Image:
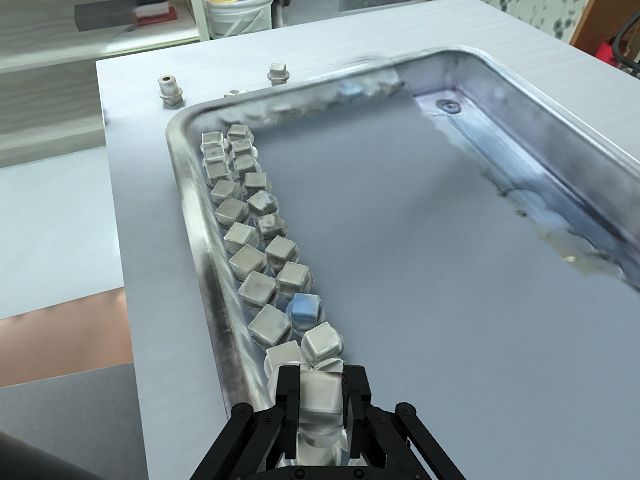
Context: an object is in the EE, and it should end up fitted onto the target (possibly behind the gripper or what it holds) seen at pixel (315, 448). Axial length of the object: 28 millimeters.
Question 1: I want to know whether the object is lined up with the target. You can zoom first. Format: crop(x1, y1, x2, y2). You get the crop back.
crop(260, 350, 390, 480)
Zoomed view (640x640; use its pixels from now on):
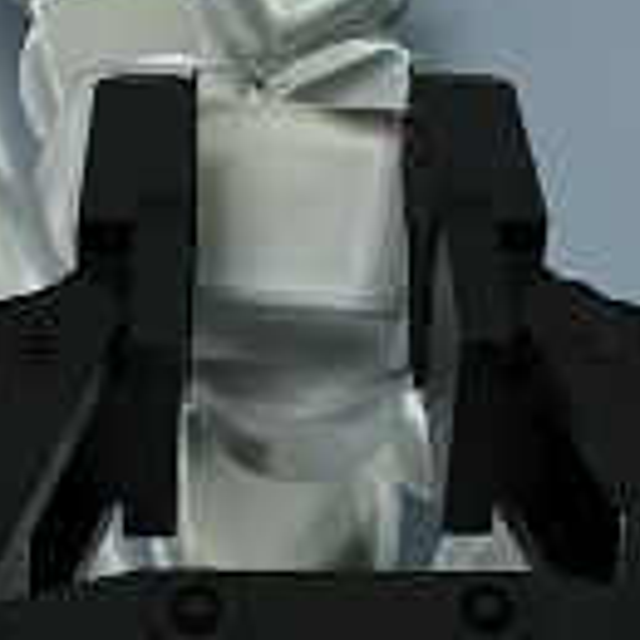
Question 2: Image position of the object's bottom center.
[300, 383]
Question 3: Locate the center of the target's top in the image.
[274, 485]
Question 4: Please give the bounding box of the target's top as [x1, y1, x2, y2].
[177, 378, 376, 599]
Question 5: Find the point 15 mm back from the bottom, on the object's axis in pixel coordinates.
[298, 288]
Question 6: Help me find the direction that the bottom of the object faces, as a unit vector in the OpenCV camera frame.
[0.01, 0.83, 0.56]
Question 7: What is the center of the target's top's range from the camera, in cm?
22.4 cm
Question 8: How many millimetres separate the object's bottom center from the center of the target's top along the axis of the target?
Can't tell exactly from nearly end-on: probably 19 to 43 mm. A look from the side would help.
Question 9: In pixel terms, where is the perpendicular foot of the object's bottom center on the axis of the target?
[269, 406]
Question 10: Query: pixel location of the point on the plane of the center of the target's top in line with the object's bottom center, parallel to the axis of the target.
[301, 464]
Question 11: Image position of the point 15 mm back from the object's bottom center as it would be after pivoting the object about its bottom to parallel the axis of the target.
[299, 332]
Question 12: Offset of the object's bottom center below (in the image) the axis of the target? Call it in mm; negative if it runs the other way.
-2.0
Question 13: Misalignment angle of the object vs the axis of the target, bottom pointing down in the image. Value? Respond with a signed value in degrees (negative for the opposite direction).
15
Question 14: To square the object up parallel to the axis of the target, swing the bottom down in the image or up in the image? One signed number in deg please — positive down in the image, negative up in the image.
-15
